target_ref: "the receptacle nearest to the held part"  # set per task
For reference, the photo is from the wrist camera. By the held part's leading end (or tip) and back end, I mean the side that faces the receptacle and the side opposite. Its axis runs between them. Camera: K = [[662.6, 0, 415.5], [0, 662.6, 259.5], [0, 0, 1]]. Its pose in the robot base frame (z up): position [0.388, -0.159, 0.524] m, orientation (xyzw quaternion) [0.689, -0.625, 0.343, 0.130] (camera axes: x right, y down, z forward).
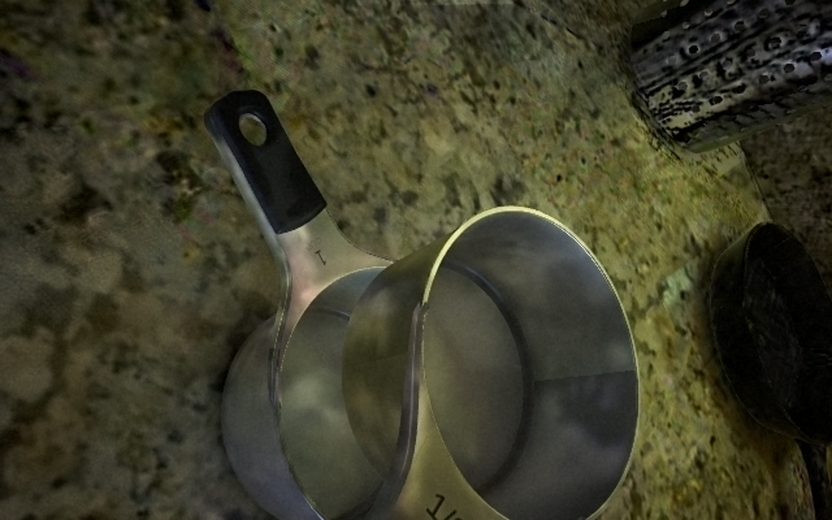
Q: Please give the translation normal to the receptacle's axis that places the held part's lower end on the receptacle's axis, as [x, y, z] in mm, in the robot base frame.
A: [-1.4, -14.2, 0.0]
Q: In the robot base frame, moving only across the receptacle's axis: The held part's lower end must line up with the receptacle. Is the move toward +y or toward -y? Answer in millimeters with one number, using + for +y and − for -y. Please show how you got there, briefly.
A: Move toward the bottom of the picture ≈ 4.1 mm, along [-0.98, -0.19, 0.00]
Move further from the camera ≈ 13.7 mm, along [0.19, -0.98, 0.00]
y: 4.1 × -0.19 + 13.7 × -0.98 = -14.2 mm
=> -14.2
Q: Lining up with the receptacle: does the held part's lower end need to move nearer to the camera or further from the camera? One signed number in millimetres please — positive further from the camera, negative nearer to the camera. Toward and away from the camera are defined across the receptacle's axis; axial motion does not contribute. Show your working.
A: Leading end at [442, 376], receptacle at [400, 398]
Gap along the axis ≈ 35.8 mm
Pushed straight in, it lands at [363, 391]
Its miss has a component of 35.8 px nearer to the camera
Scale that way ≈ 2.62 px/mm
Offset = 35.8 / 2.62 = 13.7 mm
=> 13.7
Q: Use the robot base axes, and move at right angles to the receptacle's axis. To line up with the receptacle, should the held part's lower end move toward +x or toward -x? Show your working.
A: Move toward the bottom of the picture ≈ 4.1 mm, along [-0.98, -0.19, 0.00]
Move further from the camera ≈ 13.7 mm, along [0.19, -0.98, 0.00]
x: 4.1 × -0.98 + 13.7 × 0.19 = -1.4 mm
=> -x
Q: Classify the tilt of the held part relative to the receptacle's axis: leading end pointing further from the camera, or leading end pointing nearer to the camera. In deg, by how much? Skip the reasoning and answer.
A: 1° further
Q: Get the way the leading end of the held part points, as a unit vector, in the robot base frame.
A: [0.02, -0.02, -1.00]
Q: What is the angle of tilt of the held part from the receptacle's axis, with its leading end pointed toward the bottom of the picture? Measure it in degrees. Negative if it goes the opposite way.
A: -1
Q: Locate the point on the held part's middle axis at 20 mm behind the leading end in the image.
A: [497, 368]
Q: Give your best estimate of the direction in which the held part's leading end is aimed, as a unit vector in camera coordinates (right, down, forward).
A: [-0.62, 0.23, 0.75]
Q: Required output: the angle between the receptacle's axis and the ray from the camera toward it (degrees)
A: 39
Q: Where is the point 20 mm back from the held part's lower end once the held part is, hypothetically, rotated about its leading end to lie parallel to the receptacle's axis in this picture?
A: [498, 366]
